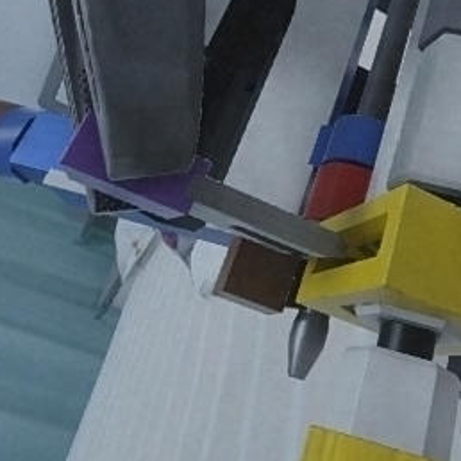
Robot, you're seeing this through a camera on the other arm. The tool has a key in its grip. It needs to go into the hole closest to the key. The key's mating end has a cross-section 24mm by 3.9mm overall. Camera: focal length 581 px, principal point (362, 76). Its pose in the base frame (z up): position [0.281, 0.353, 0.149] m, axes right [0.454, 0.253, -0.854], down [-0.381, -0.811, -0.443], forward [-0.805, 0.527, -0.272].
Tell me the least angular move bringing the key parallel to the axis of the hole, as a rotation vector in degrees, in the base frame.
[0, 0, 0]
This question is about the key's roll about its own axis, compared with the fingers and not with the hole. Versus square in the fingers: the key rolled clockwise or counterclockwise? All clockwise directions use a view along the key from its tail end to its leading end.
Clockwise
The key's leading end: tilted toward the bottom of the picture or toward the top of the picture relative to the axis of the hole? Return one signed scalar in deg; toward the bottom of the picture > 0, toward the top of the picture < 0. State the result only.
0.3
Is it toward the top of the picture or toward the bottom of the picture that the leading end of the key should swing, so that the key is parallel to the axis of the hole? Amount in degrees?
0.3° up
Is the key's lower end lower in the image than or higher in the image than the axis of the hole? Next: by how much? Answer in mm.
2.1 mm lower
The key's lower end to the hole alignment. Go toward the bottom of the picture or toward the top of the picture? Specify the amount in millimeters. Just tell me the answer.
2.1 mm up
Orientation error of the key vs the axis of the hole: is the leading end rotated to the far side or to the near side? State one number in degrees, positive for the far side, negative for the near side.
-0.1
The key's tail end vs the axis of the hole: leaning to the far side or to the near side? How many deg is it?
0.1° to the far side
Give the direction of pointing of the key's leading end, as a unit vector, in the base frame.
[0.00, -0.01, -1.00]
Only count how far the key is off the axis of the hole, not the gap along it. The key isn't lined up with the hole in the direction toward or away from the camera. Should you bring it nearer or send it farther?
Nearer
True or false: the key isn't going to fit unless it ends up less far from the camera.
True
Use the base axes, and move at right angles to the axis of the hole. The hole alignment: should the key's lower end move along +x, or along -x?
+x
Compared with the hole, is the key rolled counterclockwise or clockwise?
Clockwise
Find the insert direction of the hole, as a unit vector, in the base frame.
[0.00, 0.00, -1.00]
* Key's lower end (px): (324, 251)
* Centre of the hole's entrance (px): (346, 246)
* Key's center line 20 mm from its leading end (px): (215, 205)
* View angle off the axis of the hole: 68.8°
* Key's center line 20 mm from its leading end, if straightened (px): (215, 205)
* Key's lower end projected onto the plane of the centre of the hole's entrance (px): (328, 252)
